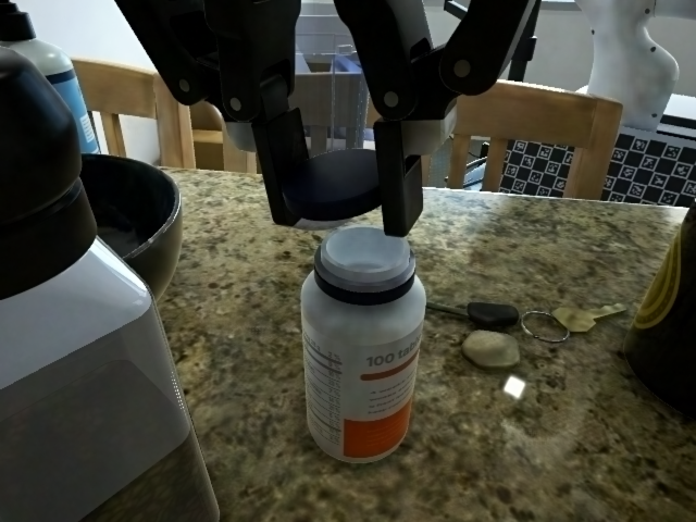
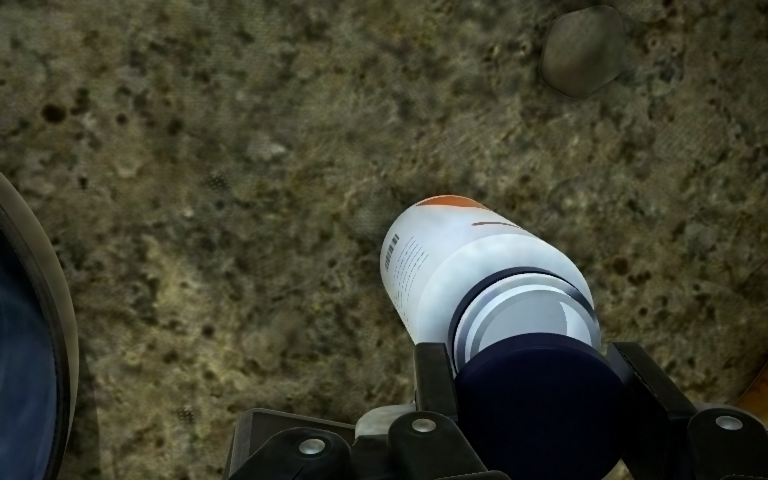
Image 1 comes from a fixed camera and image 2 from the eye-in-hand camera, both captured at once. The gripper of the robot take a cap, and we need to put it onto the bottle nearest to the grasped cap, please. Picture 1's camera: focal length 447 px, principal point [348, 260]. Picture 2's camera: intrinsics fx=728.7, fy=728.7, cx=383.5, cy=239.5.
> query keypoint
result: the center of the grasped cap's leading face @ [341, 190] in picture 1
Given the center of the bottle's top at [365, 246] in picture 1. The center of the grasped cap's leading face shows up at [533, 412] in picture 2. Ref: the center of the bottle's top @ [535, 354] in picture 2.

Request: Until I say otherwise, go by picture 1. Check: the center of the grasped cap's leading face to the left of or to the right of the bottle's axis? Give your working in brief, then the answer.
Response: Leading end at [341, 190], bottle at [365, 246]
Gap along the axis ≈ 22.7 mm
Pushed straight on, it lands at [340, 246]
Its miss has a component of 24.8 px to the left
Scale that way ≈ 2.7 px/mm
Offset = 24.8 / 2.7 = 9.2 mm
Answer: left

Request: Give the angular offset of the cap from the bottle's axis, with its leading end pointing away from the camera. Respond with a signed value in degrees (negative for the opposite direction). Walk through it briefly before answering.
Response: If it were straight, the cap would be seen about 65° from end-on
It's seen about 62° from end-on
Its tail end leans 65 - 62 = 3° nearer to the camera, so its leading end points further from the camera
Answer: 3

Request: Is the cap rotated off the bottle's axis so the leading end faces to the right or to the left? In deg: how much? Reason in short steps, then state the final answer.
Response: Leading end at [341, 190]
10 mm back along its center line: [335, 163]
If it were straight, that would be at [341, 162]
The difference has a component of 5.8 px to the left
At about 3.05 px/mm, that's 5.8 / 3.05 = 1.9 mm
Its tail end leans asin(1.9 / 10) = 11° that way, so its leading end points to the right
Answer: right, 11°

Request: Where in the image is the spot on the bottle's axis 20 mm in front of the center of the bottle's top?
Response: [367, 197]

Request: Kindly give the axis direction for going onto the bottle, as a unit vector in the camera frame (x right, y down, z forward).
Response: [-0.02, 0.83, 0.56]

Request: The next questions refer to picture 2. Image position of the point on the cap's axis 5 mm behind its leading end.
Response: [538, 425]

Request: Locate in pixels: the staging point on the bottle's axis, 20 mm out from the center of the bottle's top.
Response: [566, 387]

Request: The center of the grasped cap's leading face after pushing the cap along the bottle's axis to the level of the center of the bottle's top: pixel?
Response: [502, 371]
